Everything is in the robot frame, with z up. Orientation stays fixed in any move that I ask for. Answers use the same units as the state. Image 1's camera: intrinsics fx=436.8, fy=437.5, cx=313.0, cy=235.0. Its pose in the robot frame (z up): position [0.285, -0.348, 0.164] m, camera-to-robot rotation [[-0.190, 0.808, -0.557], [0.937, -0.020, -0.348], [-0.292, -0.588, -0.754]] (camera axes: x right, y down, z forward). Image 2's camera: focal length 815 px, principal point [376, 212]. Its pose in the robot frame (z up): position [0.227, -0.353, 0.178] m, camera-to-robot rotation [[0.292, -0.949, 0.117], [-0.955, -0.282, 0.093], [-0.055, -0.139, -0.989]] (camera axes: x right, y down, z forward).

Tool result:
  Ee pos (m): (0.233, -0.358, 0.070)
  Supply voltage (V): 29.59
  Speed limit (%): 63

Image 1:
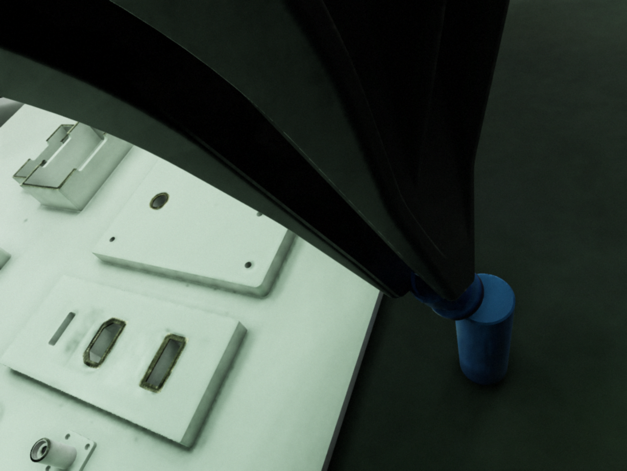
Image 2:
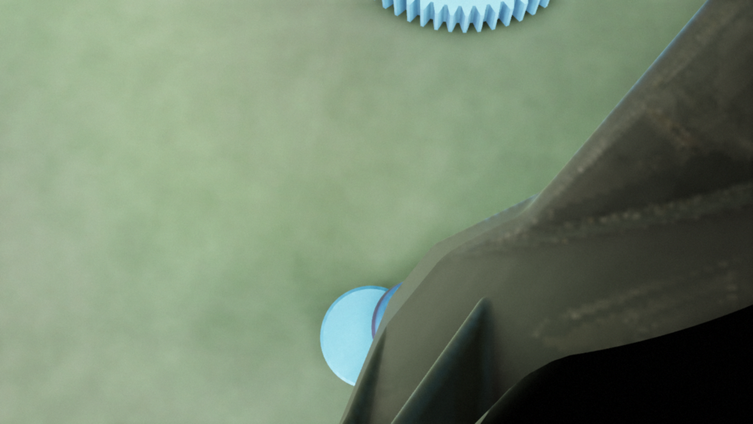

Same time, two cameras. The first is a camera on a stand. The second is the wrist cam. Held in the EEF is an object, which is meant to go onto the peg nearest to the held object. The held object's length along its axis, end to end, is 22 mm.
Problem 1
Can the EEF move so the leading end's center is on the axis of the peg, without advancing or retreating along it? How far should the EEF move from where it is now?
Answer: (-0.003, 0.006, 0.000)
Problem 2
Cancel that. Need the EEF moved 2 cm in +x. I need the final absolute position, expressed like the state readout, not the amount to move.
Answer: (0.253, -0.358, 0.070)
